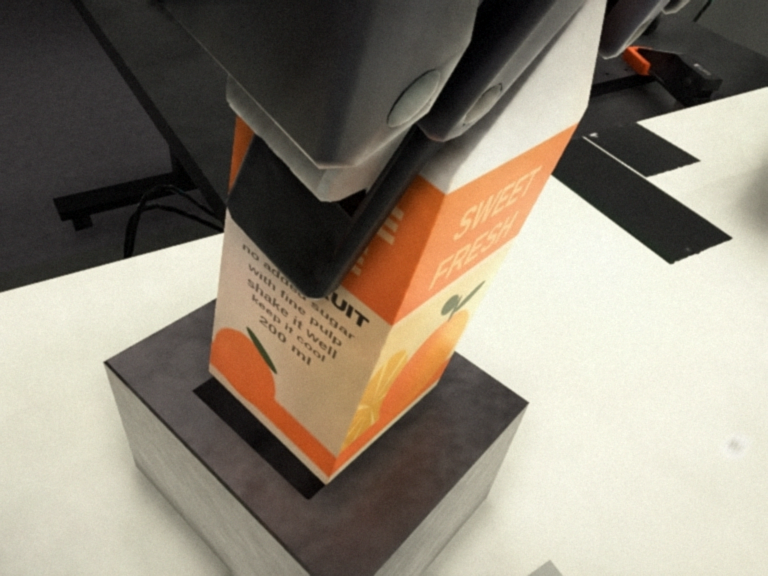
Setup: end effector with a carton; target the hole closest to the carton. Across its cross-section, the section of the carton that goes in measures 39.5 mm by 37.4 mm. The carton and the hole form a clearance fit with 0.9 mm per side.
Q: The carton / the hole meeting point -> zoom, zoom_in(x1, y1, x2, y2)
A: zoom_in(50, 146, 480, 576)
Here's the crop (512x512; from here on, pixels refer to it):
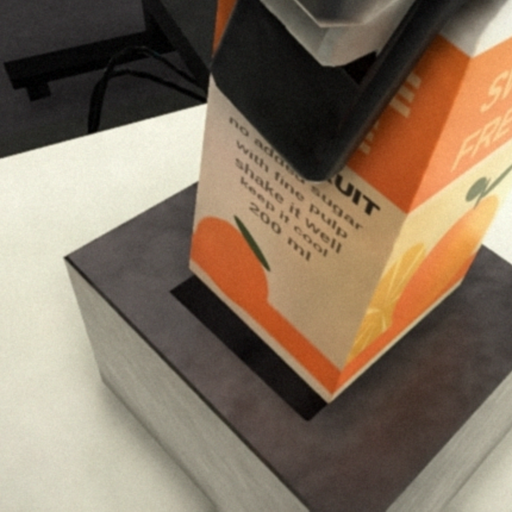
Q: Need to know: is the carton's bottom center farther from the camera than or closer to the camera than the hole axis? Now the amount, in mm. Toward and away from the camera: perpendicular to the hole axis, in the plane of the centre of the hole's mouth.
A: 1 mm closer
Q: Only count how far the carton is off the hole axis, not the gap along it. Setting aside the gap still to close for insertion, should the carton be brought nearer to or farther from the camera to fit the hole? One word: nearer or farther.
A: farther
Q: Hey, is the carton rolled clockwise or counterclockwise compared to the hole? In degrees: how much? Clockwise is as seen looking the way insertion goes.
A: 1 deg counterclockwise
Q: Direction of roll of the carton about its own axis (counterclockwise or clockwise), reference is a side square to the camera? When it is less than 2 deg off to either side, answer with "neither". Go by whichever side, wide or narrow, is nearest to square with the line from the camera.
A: Clockwise
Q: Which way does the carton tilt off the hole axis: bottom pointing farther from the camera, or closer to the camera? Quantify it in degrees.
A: 1 deg farther
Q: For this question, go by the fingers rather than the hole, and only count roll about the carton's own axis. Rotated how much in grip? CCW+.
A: -3°
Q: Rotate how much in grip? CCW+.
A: +3°
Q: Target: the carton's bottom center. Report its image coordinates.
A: (330, 276)
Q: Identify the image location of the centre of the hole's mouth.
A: (314, 290)
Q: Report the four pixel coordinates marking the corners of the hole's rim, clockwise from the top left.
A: (168, 291), (320, 191), (452, 290), (306, 423)
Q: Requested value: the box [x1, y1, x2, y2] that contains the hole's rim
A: [168, 191, 452, 423]
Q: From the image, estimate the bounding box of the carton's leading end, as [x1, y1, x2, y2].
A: [188, 179, 460, 404]
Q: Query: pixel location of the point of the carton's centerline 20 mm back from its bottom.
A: (352, 208)
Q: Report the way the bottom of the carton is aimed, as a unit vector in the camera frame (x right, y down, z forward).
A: [-0.25, 0.70, 0.67]
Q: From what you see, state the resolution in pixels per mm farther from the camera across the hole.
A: 4.0
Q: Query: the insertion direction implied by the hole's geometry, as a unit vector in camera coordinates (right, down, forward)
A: [-0.11, 0.73, 0.67]
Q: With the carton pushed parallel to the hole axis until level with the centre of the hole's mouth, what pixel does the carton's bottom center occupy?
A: (329, 294)
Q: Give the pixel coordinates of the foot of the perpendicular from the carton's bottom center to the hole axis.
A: (315, 273)
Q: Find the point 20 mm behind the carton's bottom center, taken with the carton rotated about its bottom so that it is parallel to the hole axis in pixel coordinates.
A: (335, 205)
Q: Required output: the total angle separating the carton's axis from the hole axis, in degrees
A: 8
